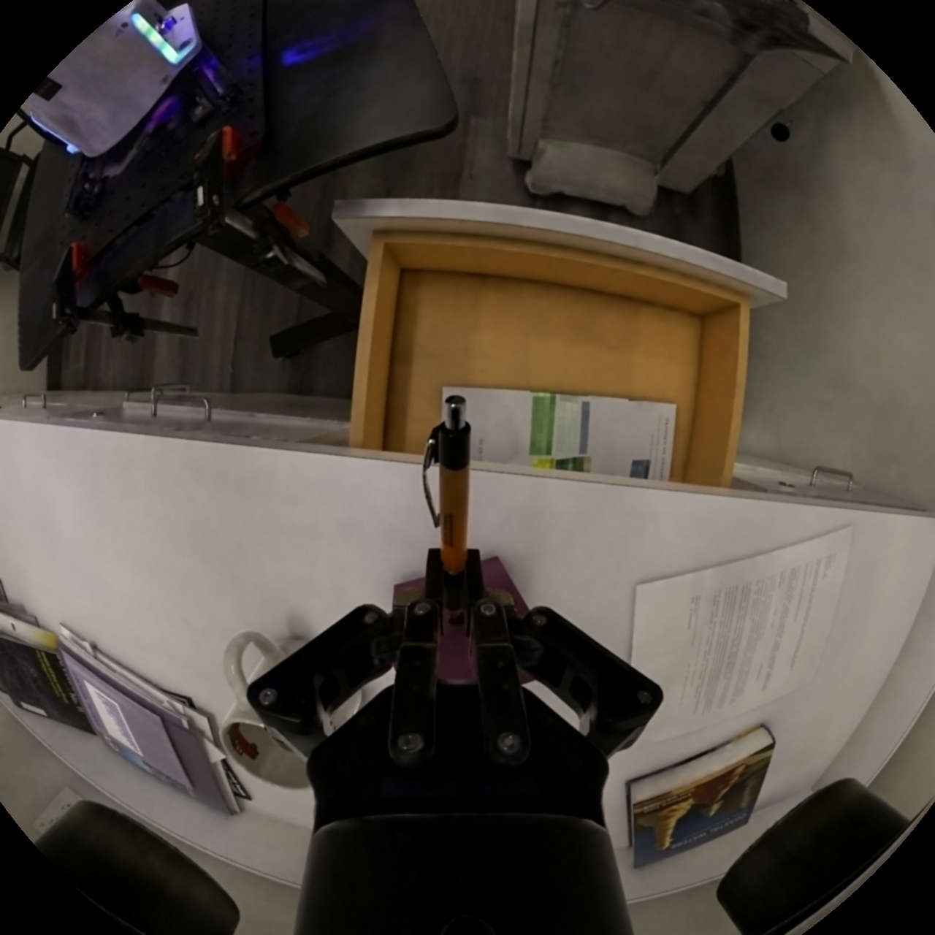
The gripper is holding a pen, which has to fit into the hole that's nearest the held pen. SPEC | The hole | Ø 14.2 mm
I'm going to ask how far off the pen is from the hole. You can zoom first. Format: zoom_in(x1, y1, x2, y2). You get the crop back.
zoom_in(390, 540, 490, 640)
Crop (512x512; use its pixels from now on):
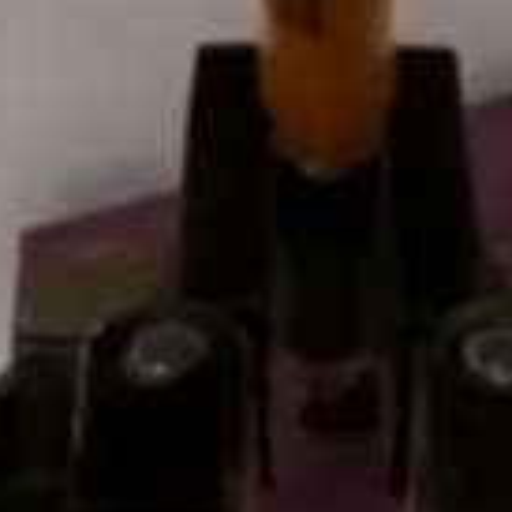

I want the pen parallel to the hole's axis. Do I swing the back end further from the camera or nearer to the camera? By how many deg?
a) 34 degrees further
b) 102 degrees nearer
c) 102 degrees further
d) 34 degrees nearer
a

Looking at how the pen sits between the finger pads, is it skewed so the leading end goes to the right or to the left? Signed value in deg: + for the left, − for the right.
-1

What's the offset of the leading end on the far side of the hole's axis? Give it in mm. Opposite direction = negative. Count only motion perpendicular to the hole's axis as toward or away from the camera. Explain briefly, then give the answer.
Leading end at (325, 390), hole at (359, 402)
Gap along the axis ≈ 4.1 mm
Pushed straight in, it lands at (335, 420)
Its miss has a component of 9.6 px nearer to the camera
Scale that way ≈ 4.53 px/mm
Offset = 9.6 / 4.53 = 2.1 mm
=> -2.1
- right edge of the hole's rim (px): (419, 384)
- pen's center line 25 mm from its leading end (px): (326, 278)
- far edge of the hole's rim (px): (349, 373)
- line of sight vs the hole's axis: 59 degrees
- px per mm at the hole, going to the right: 9.0
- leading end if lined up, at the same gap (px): (349, 373)
